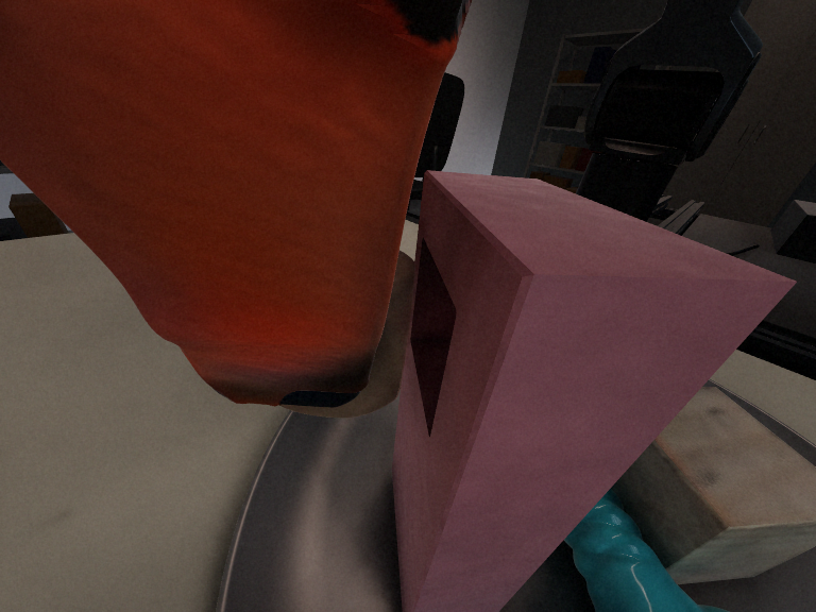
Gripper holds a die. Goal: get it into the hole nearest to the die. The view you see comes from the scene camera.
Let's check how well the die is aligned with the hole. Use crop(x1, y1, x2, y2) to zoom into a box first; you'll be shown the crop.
crop(280, 180, 630, 530)
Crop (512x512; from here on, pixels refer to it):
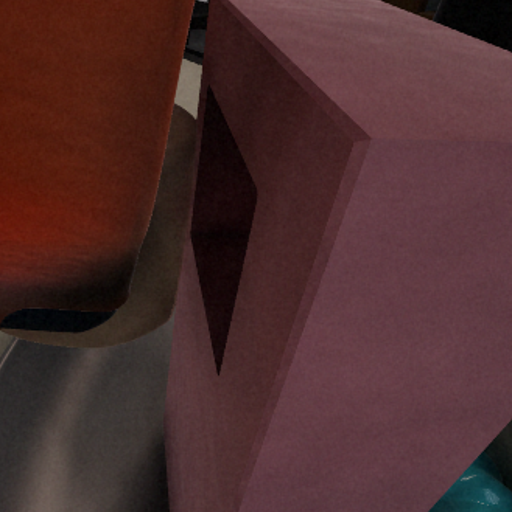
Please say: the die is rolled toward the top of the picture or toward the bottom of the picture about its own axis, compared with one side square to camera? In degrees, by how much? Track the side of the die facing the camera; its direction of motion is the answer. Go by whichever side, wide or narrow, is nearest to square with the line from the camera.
35° down
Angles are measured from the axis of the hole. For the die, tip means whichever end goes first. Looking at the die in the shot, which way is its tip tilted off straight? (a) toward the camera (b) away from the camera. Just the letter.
a
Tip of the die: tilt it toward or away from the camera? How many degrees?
Away, 6°
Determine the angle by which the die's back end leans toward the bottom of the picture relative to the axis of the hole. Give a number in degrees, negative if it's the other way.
-7
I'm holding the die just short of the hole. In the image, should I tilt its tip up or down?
Up
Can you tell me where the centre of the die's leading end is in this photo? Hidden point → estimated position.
(185, 217)
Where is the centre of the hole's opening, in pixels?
(213, 220)
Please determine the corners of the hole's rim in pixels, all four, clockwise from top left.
(208, 82), (258, 192), (218, 379), (190, 233)
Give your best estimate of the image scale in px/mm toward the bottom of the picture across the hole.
7.0
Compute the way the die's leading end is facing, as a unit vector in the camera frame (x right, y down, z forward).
[0.99, 0.13, 0.03]
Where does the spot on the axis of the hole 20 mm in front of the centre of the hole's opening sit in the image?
(70, 220)
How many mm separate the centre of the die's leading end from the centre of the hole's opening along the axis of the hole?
4 mm
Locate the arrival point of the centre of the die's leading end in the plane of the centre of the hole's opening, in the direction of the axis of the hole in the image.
(212, 217)
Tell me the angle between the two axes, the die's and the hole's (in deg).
10
